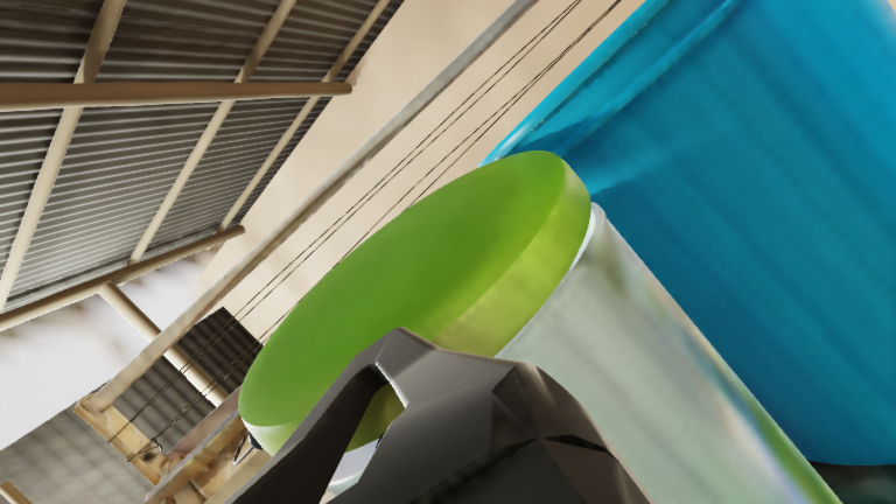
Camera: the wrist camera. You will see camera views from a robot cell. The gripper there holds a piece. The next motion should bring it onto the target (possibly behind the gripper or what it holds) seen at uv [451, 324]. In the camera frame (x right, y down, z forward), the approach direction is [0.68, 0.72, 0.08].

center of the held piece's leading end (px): [414, 289]
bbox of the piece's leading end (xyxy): [259, 173, 591, 461]
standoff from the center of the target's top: 19.5 mm
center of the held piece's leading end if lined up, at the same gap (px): [415, 287]
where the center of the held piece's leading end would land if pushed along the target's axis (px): [451, 327]
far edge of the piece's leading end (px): [385, 254]
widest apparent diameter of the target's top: 396 px
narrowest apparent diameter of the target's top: 85 px
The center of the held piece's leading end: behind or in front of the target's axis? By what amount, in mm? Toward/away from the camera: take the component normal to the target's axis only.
2.7 mm in front
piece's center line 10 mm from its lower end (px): [397, 268]
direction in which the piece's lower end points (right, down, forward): [0.57, 0.75, 0.32]
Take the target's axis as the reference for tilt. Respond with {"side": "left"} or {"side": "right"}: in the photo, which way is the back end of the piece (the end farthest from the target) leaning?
{"side": "right"}
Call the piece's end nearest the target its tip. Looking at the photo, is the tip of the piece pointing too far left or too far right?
It's pointing too far left.
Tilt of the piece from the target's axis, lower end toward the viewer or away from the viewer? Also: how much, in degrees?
15° away
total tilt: 15°
